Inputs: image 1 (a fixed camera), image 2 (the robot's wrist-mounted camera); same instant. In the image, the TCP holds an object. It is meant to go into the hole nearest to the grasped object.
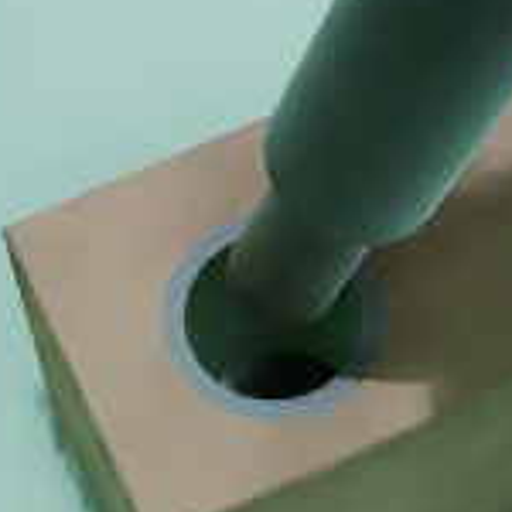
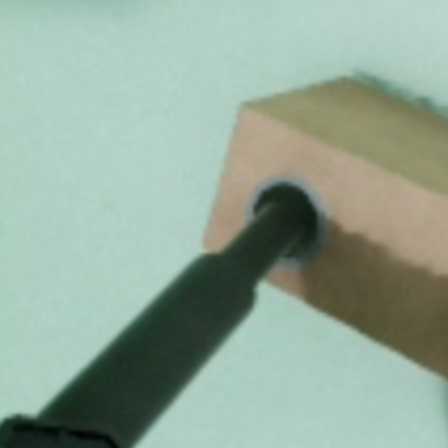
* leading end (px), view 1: [279, 278]
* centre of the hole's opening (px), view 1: [273, 316]
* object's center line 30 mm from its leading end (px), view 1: [381, 116]
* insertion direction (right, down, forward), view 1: [-0.02, 0.31, 0.95]
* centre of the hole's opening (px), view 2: [284, 221]
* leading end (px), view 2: [281, 222]
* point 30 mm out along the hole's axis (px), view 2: [178, 266]
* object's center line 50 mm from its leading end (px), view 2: [131, 383]
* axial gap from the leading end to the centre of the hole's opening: 3.3 mm
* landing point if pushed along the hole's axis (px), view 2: [292, 217]
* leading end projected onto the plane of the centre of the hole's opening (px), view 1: [281, 295]

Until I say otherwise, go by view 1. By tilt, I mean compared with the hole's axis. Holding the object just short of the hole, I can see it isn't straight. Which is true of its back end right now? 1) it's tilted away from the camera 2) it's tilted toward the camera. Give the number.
2

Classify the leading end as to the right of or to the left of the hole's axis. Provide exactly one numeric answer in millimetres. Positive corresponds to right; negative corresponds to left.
0.6

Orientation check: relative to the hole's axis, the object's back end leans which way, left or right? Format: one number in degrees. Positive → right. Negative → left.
13

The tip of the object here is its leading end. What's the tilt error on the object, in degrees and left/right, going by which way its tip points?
13° left

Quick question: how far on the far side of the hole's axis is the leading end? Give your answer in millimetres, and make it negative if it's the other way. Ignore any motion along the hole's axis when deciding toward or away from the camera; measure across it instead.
1.5

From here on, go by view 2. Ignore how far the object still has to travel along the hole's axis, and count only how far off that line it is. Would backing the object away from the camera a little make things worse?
No
